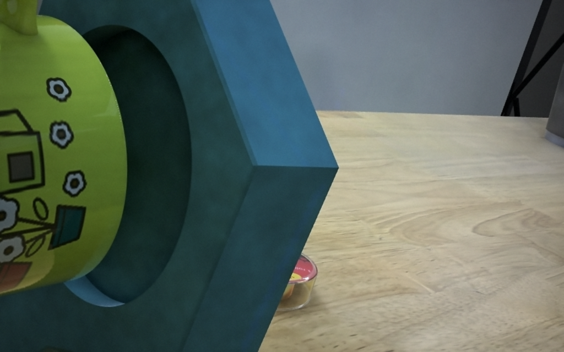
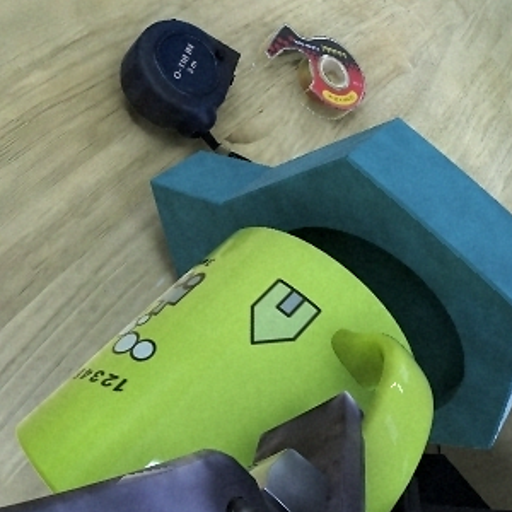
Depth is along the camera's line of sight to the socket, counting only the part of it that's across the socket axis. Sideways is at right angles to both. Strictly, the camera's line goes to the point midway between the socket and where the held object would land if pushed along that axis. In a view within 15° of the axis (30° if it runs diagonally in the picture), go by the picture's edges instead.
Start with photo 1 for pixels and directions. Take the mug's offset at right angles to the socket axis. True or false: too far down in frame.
False

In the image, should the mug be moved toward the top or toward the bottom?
Bottom

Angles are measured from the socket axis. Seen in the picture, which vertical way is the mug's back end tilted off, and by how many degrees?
Down, 8°

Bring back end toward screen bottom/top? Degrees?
Toward screen top, 8°

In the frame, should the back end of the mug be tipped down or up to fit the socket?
up

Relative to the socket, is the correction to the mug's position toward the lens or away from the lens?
Toward the lens
